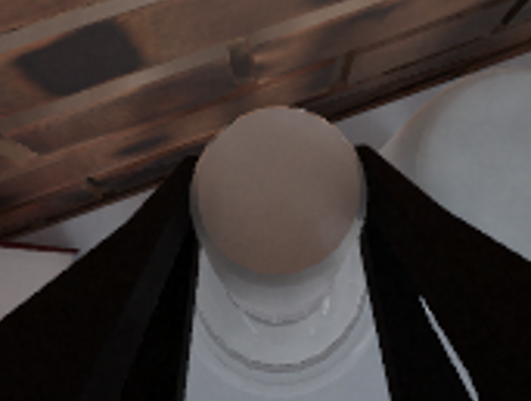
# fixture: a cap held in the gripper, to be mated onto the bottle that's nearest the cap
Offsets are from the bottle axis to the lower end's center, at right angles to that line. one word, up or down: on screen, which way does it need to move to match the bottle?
down
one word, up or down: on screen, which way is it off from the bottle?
up
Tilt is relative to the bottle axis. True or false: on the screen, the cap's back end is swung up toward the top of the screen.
True
